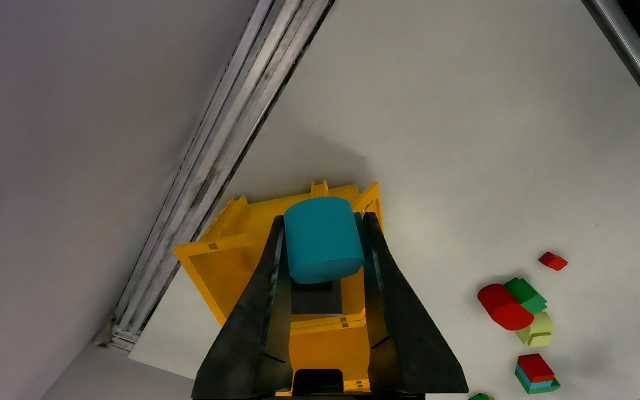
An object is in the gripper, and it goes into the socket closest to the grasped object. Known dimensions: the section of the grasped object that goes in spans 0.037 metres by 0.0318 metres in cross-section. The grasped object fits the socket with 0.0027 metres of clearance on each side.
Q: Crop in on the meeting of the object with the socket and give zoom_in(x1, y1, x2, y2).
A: zoom_in(260, 180, 430, 350)
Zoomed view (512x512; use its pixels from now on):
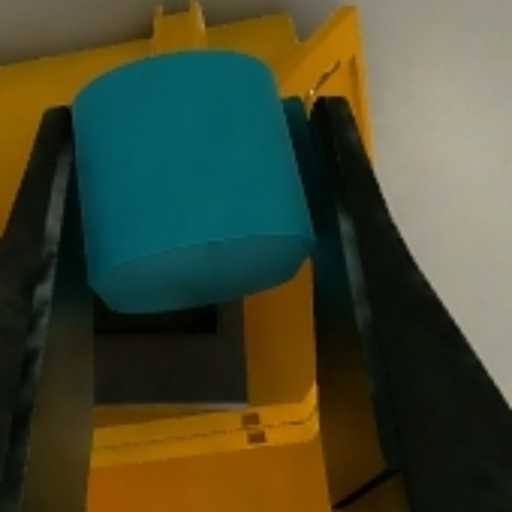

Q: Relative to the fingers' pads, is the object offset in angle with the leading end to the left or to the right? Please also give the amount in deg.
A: 1 deg left

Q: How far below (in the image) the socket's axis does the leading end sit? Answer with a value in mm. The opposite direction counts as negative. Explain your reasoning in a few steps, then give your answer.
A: Leading end at (191, 236), socket at (149, 273)
Gap along the axis ≈ 66.3 mm
Pushed straight in, it lands at (197, 301)
Its miss has a component of 28.8 px toward the bottom of the picture
Scale that way ≈ 3.21 px/mm
Offset = 28.8 / 3.21 = 9.0 mm
Final answer: +9.0

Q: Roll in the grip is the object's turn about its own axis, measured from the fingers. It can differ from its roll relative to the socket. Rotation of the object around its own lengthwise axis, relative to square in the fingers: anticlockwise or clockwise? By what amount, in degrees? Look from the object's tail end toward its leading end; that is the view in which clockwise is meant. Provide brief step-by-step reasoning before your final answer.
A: Across its leading end, its midline runs from (159, 241) to (223, 230)
Square in the fingers, that would run from (159, 236) to (223, 235)
So it's rolled about 9° anticlockwise
Final answer: 9 deg anticlockwise

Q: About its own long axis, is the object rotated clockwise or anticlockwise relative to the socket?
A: Anticlockwise

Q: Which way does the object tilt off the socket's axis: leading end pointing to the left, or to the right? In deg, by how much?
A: 1 deg left

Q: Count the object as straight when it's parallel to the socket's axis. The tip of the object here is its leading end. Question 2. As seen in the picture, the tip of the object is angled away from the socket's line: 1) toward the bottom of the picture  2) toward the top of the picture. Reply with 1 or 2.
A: 2

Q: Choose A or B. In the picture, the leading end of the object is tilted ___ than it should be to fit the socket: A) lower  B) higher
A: B
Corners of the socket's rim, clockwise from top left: (87, 218), (213, 215), (217, 332), (80, 335)
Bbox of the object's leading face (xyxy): [149, 166, 236, 311]
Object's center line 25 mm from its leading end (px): (189, 207)
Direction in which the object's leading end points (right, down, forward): [0.03, 0.45, 0.89]
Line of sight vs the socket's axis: 16 deg
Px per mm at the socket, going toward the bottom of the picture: 3.1
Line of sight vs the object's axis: 13 deg
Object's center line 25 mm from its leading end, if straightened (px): (188, 198)
